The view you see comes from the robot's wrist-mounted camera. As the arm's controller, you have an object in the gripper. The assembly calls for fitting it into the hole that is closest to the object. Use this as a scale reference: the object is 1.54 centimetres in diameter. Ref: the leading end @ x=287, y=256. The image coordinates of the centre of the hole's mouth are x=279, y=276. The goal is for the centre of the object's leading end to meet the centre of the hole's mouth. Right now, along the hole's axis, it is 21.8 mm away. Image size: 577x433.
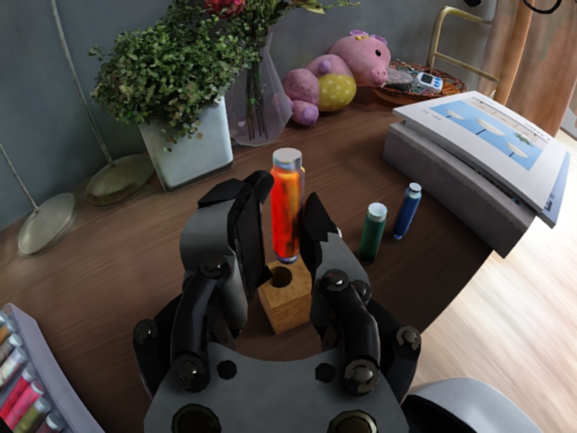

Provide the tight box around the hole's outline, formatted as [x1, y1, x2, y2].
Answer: [267, 266, 292, 287]

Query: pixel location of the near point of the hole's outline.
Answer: x=280, y=288

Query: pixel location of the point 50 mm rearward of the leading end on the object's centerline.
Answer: x=287, y=180

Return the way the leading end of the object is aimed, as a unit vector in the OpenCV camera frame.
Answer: [0.00, 0.77, 0.64]

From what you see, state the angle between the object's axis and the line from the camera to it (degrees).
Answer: 42°

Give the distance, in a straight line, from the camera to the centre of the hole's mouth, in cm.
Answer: 17.1 cm

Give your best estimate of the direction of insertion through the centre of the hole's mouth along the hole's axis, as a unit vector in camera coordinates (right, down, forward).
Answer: [0.02, 0.69, 0.72]

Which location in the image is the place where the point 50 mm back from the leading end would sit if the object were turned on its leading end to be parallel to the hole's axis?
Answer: x=284, y=188

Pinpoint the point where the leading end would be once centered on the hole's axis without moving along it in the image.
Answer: x=277, y=257

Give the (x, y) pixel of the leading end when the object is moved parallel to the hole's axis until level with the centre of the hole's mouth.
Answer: x=288, y=276

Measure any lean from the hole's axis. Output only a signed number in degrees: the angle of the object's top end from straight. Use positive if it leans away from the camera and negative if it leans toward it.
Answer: 7

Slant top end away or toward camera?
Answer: toward

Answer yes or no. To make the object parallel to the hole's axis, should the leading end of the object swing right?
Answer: yes

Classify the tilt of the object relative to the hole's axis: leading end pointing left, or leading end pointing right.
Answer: left

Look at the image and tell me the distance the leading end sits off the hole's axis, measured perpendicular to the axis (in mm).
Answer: 5 mm
